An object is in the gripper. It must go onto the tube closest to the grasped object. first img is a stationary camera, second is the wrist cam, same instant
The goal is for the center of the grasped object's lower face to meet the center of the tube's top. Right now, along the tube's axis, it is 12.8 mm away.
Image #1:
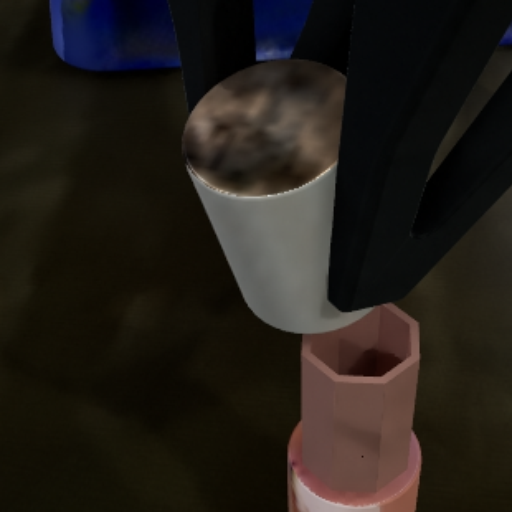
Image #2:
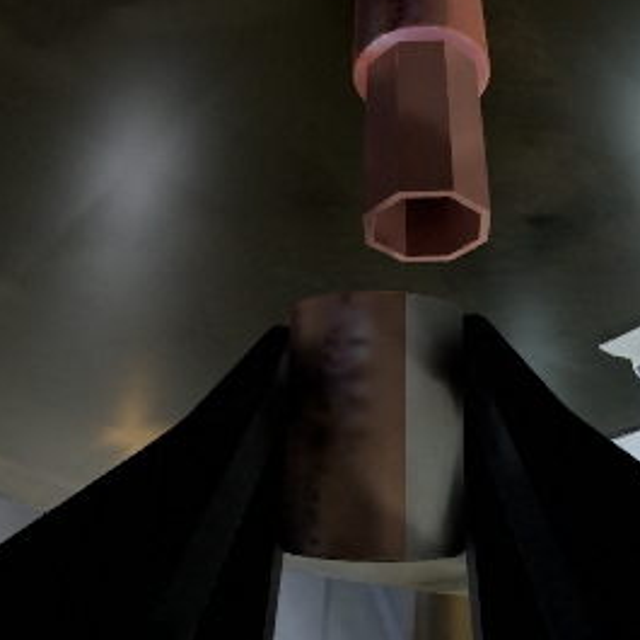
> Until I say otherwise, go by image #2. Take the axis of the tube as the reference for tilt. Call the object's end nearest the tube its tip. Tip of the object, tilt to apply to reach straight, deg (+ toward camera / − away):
-14°
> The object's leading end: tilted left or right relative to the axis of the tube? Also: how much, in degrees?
right, 1 deg
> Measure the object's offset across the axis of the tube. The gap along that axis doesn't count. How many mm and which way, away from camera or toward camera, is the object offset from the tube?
2.9 mm away from the camera.
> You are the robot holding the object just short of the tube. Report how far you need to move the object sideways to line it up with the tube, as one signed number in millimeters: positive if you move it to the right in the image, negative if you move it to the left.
+7.7 mm
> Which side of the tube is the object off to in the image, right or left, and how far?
Left, 7.7 mm
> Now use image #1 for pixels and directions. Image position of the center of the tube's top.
(360, 338)
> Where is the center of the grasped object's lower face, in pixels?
(317, 268)
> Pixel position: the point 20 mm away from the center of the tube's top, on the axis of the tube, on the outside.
(365, 254)
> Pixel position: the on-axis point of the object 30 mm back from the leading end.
(277, 150)
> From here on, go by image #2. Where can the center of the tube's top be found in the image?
(427, 228)
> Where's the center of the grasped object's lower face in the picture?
(376, 311)
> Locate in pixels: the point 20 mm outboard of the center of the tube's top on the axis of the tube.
(430, 347)
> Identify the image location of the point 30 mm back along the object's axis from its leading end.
(373, 514)
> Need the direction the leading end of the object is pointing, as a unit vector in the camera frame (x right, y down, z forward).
[0.01, -0.91, 0.41]
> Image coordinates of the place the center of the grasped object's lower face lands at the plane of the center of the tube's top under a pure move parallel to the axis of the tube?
(377, 239)
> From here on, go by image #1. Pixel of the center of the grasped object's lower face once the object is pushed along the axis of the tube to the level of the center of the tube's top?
(316, 320)
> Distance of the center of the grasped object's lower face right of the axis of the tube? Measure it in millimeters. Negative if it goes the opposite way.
-7.4
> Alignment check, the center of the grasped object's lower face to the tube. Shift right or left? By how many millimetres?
right, 7.4 mm
